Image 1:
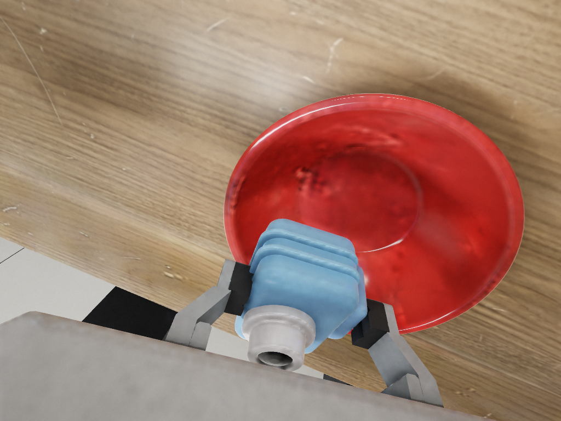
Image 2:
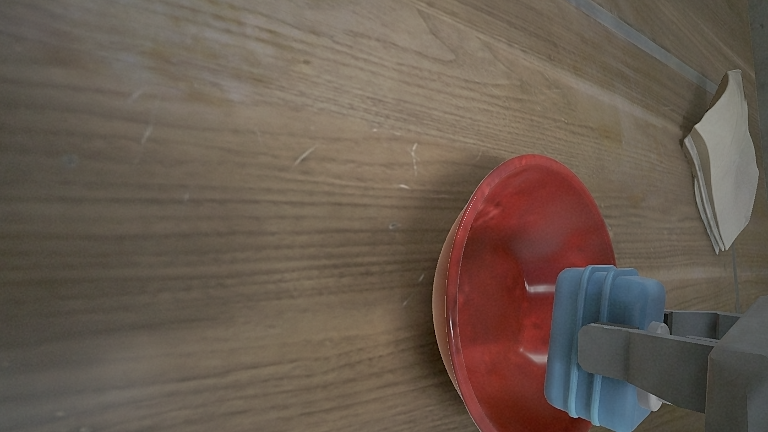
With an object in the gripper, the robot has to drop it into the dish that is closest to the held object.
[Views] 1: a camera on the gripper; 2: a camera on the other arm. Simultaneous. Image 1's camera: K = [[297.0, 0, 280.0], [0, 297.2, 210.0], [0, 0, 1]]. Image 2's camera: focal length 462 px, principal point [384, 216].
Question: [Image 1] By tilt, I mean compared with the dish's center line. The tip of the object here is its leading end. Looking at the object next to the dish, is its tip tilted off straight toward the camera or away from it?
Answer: Its tip is tilted off toward the camera.

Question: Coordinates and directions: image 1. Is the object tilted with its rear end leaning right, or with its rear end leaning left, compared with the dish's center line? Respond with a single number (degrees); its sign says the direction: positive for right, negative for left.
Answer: 6.0

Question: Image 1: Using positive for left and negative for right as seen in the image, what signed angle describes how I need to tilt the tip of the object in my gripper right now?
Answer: -6.0°

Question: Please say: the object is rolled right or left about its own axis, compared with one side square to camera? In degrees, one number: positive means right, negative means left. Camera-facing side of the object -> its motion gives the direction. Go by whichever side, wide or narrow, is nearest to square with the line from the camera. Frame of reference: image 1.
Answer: 16.5

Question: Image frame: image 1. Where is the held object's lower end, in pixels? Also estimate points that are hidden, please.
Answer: [295, 260]

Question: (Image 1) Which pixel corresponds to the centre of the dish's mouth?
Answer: [356, 242]

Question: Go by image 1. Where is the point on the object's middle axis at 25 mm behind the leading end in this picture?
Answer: [292, 302]

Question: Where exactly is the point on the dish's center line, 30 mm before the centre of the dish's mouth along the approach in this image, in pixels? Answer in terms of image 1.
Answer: [356, 277]

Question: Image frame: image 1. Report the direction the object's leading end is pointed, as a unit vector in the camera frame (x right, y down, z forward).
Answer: [0.11, -0.67, 0.74]

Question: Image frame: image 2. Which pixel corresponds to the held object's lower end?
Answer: [565, 330]

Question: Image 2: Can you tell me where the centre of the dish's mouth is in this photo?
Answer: [553, 301]

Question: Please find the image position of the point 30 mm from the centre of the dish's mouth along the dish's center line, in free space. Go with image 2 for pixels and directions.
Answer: [607, 305]

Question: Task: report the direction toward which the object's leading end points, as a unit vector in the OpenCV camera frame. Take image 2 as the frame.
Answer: [-0.74, -0.08, 0.67]

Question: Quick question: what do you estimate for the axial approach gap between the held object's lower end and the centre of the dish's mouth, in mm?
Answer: 23.8 mm

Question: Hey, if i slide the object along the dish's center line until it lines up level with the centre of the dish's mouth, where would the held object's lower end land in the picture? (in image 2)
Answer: [521, 326]

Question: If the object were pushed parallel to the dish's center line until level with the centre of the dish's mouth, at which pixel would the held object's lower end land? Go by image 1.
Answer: [302, 236]
